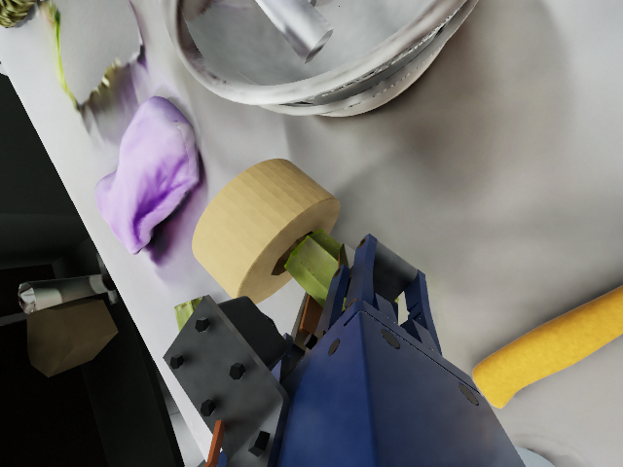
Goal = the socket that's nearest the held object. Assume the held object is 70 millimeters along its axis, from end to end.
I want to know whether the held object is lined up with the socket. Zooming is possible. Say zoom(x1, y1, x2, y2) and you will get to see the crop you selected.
zoom(250, 200, 360, 310)
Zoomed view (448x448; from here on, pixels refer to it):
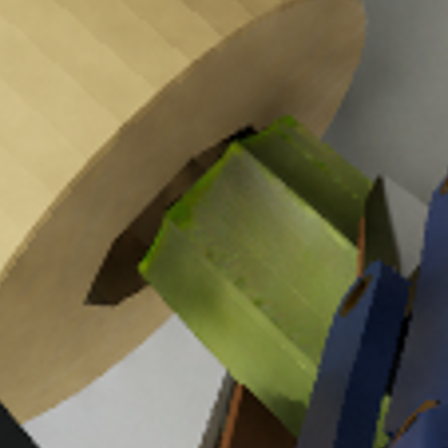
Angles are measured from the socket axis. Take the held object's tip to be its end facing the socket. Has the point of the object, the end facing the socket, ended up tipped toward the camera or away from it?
Away from it
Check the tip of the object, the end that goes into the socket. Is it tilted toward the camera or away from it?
Away from it
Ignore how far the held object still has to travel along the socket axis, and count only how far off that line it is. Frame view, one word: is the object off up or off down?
up
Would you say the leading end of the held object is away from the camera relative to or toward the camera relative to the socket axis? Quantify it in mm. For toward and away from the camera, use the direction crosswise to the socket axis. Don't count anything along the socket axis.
Can't tell exactly from this view: probably between 3.0 mm toward and 8.0 mm away. I'd look again from closer, or from another side.
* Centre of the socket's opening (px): [178, 222]
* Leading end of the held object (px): [219, 198]
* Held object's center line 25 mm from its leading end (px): [320, 295]
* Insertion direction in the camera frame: [-0.72, -0.63, 0.28]
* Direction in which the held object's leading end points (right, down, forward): [-0.70, -0.64, 0.32]
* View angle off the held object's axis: 72°
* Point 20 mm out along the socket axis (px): [261, 299]
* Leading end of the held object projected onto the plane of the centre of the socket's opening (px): [212, 192]
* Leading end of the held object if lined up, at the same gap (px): [184, 228]
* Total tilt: 3°
